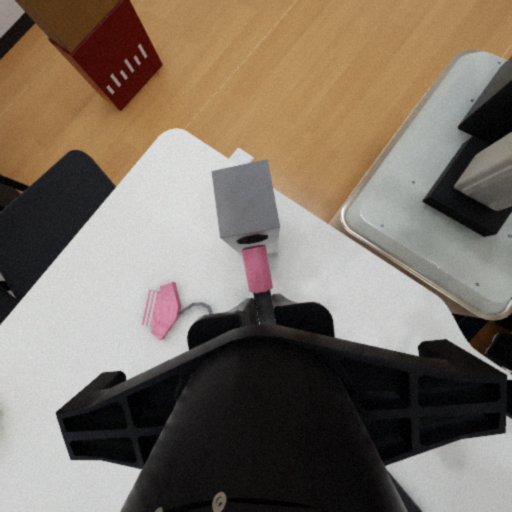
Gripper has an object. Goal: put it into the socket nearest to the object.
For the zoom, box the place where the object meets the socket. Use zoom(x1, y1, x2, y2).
zoom(190, 230, 340, 380)
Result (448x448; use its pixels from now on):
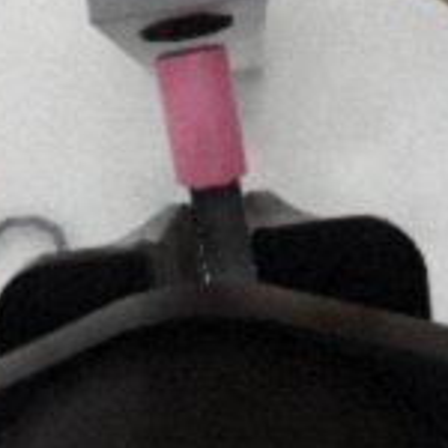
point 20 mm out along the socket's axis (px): (198, 106)
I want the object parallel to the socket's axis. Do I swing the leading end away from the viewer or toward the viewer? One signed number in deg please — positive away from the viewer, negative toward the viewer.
16
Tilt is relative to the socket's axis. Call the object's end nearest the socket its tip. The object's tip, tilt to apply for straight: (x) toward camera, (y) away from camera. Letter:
y
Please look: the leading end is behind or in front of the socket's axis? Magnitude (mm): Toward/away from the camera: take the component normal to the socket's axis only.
Can't tell exactly from this view: somewhere between 6.0 mm in front and 7.0 mm behind. A closer look or another angle would help.
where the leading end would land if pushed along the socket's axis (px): (187, 33)
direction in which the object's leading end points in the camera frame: [-0.18, -0.98, -0.12]
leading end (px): (189, 49)
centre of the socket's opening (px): (186, 28)
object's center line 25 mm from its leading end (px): (206, 141)
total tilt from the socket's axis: 16 degrees
